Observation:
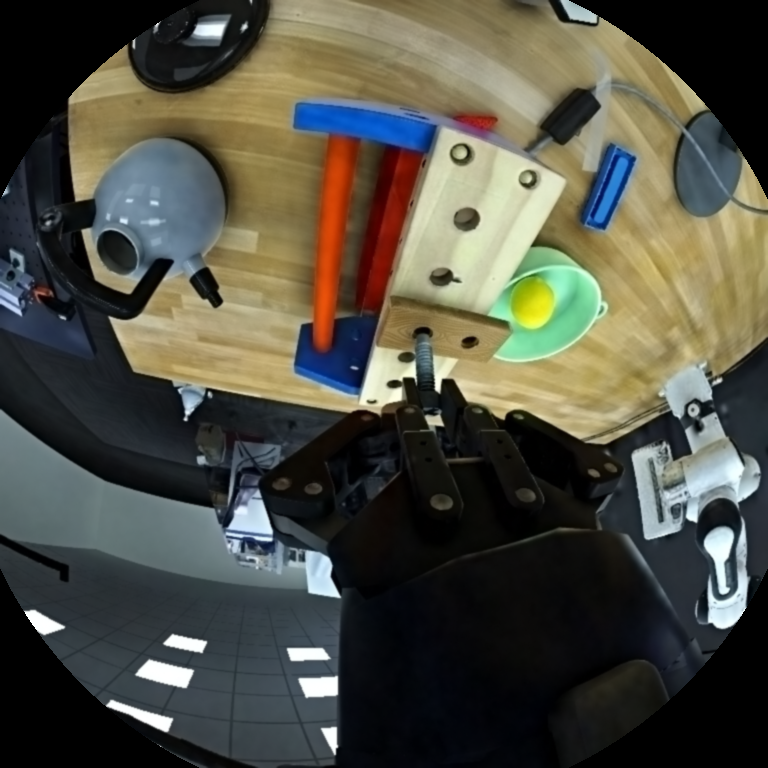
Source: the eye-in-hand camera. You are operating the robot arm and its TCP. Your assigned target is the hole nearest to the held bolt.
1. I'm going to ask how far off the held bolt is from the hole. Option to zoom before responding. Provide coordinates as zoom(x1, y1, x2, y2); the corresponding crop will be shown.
zoom(390, 290, 490, 390)
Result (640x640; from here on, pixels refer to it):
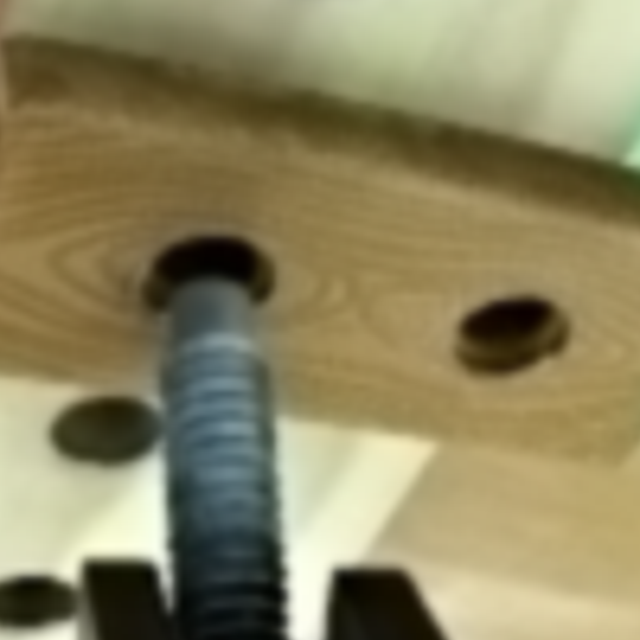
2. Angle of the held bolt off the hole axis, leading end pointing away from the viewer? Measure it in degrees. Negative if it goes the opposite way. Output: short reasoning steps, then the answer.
Leading end at (208, 297)
30 mm back along its center line: (226, 562)
If it were straight, that would be at (244, 543)
The difference has a component of 19.0 px away from the viewer
At about 5.72 px/mm, that's 19.0 / 5.72 = 3.3 mm
Its tail end leans asin(3.3 / 30) = 6° that way, so its leading end points toward the viewer
Final answer: -6
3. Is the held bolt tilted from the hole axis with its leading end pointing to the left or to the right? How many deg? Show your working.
Leading end at (208, 297)
30 mm back along its center line: (226, 562)
If it were straight, that would be at (244, 543)
The difference has a component of 20.4 px to the left
At about 10.65 px/mm, that's 20.4 / 10.65 = 1.9 mm
Its tail end leans asin(1.9 / 30) = 4° that way, so its leading end points to the right
Final answer: Right, 4°
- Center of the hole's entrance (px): (207, 282)
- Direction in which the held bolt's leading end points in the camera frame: [0.01, -0.91, 0.42]
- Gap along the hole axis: 2.2 mm
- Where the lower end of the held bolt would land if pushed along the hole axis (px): (206, 282)
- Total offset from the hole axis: 0.2 mm
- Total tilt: 7°
